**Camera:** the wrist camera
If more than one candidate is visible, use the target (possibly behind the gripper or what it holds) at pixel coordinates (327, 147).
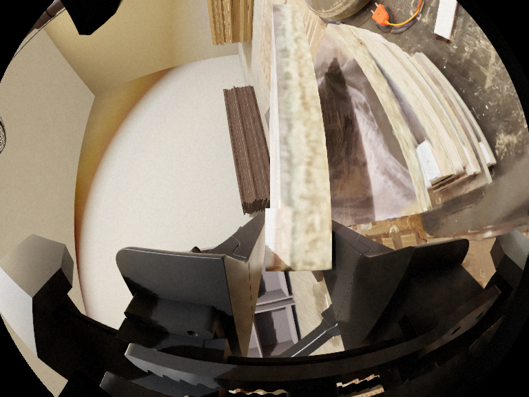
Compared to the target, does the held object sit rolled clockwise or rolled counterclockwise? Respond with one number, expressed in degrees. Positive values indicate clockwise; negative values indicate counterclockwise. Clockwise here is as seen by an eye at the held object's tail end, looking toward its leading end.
1
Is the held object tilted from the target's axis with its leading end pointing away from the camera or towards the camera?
Towards
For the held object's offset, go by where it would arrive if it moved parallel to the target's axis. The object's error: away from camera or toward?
Toward the camera.
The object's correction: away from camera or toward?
Away from the camera.
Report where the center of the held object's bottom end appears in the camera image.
(292, 151)
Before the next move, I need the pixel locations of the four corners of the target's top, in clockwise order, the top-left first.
(328, 22), (420, 213), (317, 230), (290, 126)
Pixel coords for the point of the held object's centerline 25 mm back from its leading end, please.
(267, 151)
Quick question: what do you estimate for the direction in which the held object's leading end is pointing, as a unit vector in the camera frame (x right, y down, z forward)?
[1.00, 0.00, -0.01]
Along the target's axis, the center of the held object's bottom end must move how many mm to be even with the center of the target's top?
49.7 mm
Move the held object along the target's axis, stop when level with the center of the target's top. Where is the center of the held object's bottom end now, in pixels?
(336, 146)
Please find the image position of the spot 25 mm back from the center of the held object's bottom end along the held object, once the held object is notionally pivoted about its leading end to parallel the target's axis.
(268, 155)
